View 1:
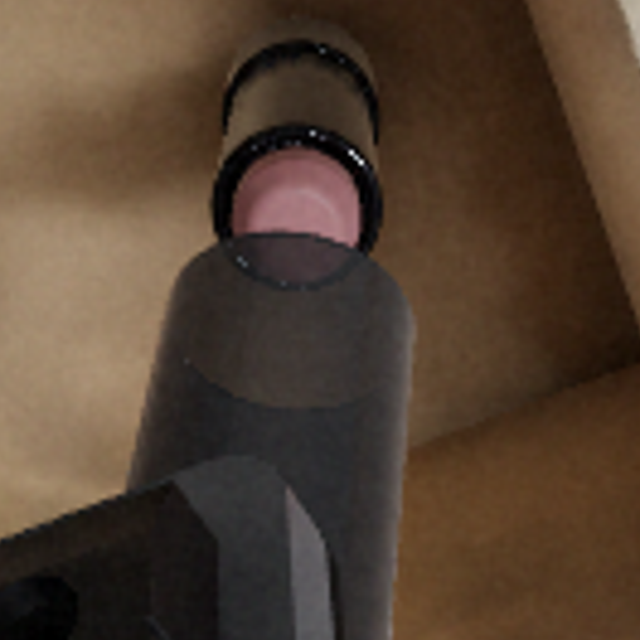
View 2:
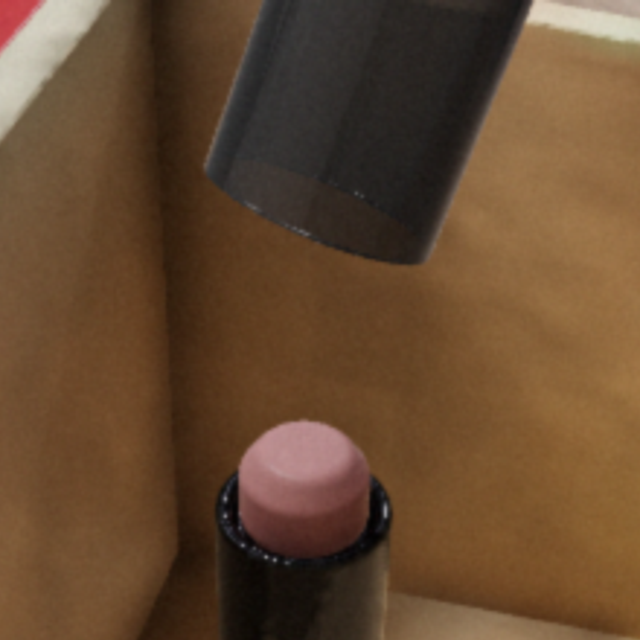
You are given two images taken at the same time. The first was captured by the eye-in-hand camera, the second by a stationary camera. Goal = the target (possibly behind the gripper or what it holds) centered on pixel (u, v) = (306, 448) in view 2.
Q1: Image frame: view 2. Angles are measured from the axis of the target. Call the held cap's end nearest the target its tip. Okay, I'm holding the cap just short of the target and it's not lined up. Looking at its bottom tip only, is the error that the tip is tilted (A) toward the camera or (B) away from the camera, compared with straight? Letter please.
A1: A

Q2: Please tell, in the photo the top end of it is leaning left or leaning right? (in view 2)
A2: right

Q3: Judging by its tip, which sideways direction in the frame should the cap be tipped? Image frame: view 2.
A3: Right

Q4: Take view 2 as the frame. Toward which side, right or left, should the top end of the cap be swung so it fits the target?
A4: left
